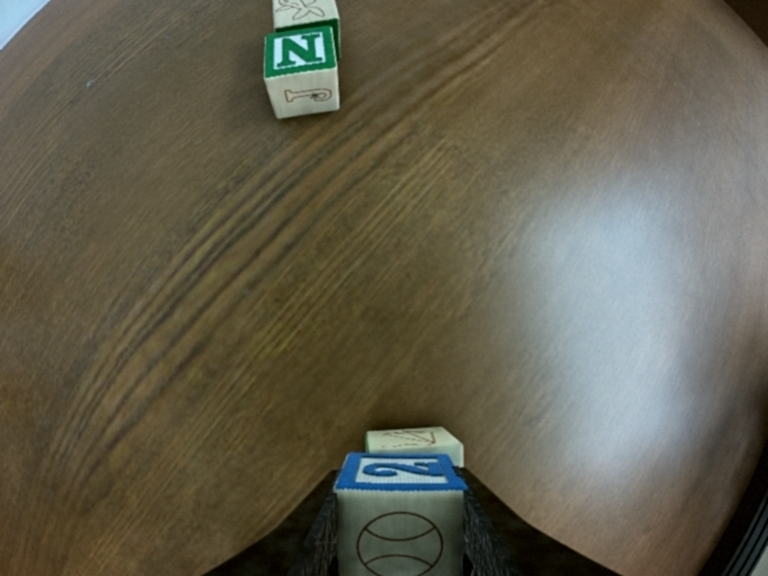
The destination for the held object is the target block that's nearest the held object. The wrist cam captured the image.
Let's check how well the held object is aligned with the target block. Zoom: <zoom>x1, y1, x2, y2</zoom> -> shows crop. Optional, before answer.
<zoom>270, 330, 500, 560</zoom>
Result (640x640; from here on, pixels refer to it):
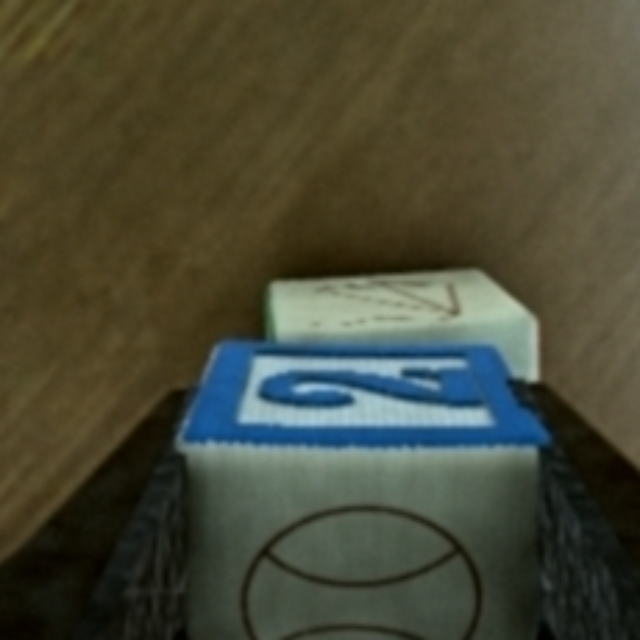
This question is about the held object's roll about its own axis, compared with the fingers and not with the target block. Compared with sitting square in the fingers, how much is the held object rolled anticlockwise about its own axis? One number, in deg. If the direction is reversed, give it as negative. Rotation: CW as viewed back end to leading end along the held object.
-2
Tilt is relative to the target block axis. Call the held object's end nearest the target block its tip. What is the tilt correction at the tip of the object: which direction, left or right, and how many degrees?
Left, 5°
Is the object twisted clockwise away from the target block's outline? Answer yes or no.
Yes
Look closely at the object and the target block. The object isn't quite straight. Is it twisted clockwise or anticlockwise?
clockwise
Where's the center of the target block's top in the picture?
[412, 453]
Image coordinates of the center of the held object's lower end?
[354, 469]
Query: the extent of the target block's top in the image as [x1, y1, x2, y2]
[270, 316, 542, 576]
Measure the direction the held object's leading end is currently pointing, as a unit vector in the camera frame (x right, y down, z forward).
[0.02, 0.17, 0.99]
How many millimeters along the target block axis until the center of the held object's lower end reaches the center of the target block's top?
3 mm
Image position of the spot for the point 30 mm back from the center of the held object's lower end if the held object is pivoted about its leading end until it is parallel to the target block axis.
[392, 600]
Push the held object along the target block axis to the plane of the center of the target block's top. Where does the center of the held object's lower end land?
[352, 460]
